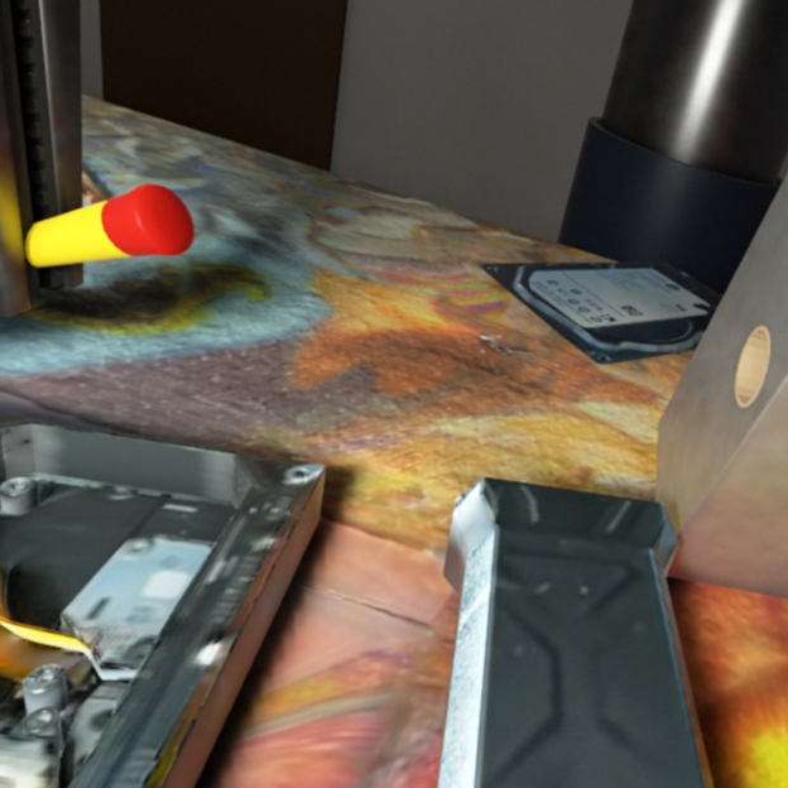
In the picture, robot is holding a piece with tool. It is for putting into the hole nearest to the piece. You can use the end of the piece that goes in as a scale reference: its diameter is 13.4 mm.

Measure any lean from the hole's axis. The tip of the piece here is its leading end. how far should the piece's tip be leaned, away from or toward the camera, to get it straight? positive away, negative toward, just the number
+13°

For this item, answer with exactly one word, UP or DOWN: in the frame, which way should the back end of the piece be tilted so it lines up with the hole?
UP

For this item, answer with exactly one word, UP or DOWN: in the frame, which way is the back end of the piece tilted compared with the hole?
DOWN

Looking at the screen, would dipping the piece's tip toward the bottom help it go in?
Yes
